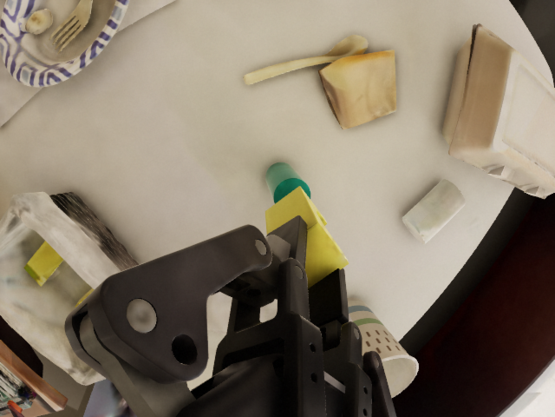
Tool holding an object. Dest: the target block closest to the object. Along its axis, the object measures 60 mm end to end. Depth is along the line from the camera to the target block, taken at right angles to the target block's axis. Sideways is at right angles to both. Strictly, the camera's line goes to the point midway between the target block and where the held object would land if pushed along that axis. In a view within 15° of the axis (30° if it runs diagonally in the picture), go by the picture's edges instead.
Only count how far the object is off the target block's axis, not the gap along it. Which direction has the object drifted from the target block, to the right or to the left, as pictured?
It has drifted to the left.
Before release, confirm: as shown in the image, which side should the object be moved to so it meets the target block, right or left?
Right
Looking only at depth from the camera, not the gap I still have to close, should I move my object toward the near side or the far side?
Toward the near side.
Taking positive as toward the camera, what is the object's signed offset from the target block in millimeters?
-4.2 mm
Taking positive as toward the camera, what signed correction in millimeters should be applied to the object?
+4.2 mm
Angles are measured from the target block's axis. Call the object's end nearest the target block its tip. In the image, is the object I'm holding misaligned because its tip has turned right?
Yes
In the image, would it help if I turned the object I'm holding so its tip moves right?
No
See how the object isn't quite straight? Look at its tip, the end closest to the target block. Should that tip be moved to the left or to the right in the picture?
Left
